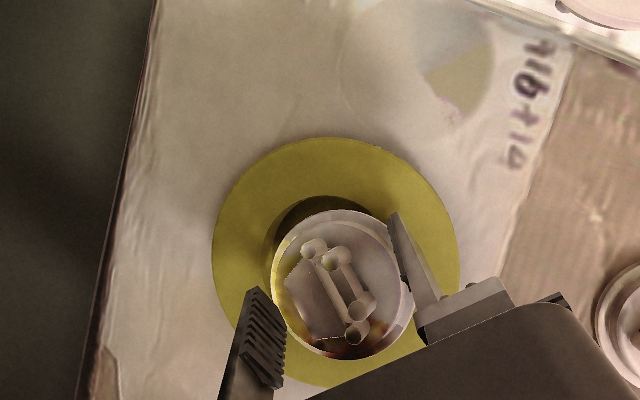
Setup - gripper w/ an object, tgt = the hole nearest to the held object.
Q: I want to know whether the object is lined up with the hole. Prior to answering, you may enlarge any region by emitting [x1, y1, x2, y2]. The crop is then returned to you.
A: [220, 90, 530, 400]
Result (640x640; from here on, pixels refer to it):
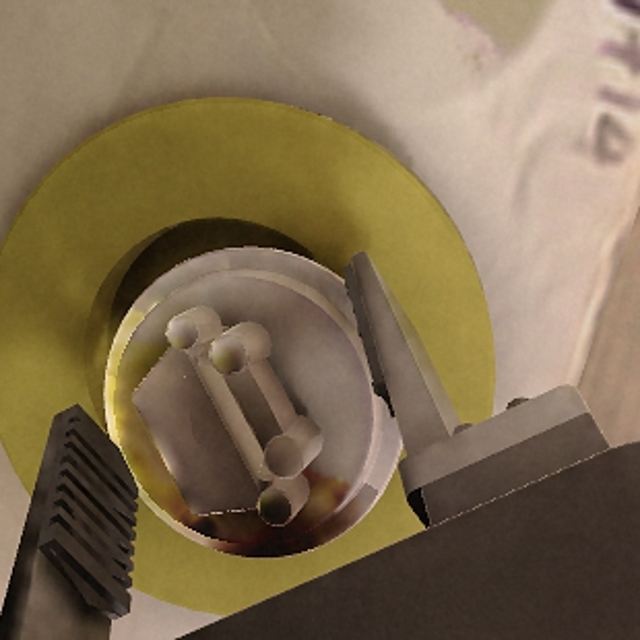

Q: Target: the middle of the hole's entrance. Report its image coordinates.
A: x=219, y=363

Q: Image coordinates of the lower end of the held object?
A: x=252, y=399

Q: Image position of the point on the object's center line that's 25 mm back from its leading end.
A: x=220, y=423

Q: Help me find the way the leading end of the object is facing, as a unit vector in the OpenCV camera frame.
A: [0.29, -0.01, 0.96]

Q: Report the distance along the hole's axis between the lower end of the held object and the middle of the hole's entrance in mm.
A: 19.6 mm

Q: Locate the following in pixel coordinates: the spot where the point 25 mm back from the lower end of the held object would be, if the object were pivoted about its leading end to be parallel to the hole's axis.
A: x=225, y=433

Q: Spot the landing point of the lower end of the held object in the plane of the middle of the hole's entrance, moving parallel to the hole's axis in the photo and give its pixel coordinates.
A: x=268, y=377

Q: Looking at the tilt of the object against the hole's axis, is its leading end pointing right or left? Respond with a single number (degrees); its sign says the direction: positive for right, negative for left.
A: 2

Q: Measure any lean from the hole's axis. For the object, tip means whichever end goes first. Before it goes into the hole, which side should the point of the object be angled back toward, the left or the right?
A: It should be angled back toward the left.

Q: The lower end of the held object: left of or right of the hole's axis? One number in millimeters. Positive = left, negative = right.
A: -12.3

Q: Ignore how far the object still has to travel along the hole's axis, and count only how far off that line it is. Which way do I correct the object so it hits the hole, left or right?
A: left

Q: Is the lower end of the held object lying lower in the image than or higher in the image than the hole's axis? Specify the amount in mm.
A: Lower, 2.9 mm
